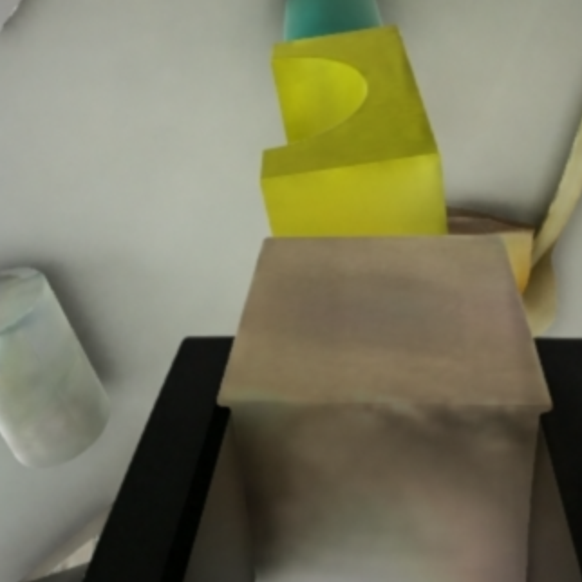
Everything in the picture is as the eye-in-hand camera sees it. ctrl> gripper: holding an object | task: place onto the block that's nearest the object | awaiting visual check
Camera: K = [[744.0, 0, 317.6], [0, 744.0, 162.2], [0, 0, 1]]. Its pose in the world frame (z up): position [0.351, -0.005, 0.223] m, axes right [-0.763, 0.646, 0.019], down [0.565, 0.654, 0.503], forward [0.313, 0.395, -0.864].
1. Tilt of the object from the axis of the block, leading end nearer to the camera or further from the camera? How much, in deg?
further, 6.4°

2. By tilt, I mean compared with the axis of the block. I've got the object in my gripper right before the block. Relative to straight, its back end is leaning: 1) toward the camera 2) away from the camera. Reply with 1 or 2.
1

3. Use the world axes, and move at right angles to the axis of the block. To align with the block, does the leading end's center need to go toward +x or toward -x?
+x

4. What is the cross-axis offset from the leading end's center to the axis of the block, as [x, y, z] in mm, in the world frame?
[6.2, 6.7, 0.0]

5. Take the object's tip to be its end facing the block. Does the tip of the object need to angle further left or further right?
Further left

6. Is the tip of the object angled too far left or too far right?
Too far right

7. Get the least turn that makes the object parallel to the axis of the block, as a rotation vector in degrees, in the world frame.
[-8, -1, 0]

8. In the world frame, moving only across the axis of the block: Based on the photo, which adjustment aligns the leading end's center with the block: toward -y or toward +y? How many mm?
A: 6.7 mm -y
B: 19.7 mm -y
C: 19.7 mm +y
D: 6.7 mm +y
D

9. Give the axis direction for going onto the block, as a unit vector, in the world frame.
[0.00, 0.00, -1.00]

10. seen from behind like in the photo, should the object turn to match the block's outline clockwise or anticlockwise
anticlockwise

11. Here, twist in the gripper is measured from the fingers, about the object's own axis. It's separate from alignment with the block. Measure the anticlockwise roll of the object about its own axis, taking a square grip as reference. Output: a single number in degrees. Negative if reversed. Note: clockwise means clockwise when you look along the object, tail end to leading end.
-0.4

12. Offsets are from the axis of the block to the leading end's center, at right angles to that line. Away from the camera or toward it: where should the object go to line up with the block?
Away from it

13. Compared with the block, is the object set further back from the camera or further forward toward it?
Further forward
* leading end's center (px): (383, 331)
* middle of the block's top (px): (361, 240)
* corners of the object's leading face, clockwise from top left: (262, 234), (503, 231), (494, 419), (281, 417)
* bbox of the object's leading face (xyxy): [262, 231, 503, 419]
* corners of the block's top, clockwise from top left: (258, 179), (441, 152), (454, 294), (290, 316)
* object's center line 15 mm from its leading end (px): (384, 417)
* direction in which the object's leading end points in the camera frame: [0.08, -0.41, 0.91]
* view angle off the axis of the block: 36.4°
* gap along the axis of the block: 32.0 mm
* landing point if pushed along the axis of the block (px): (365, 194)
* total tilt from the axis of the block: 8.0°
